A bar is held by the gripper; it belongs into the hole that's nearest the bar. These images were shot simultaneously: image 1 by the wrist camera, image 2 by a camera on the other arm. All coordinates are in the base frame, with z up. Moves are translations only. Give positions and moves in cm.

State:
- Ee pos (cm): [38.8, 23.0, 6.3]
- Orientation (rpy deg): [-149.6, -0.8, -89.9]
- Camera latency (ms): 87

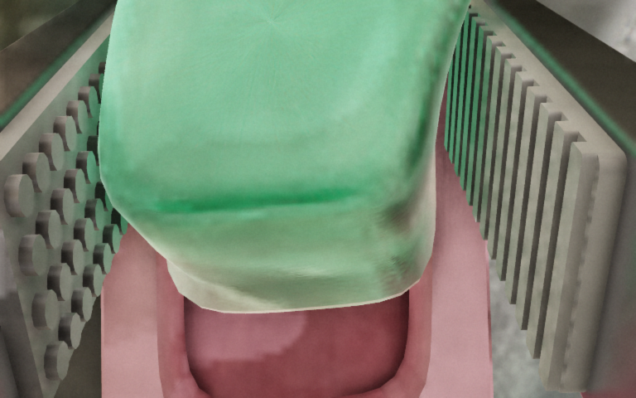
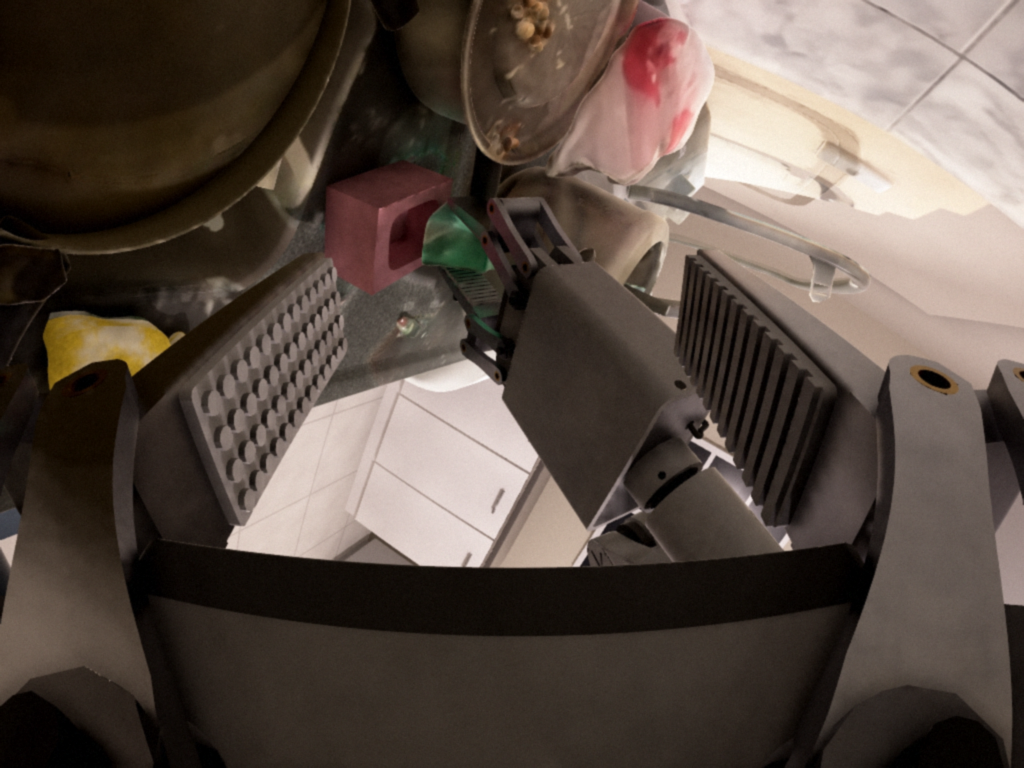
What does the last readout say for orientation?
[-149.6, -0.8, -89.9]
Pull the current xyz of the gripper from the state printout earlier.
[38.8, 23.0, 6.3]
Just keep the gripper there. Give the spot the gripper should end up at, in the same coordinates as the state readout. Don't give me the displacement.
[38.8, 23.0, 6.3]
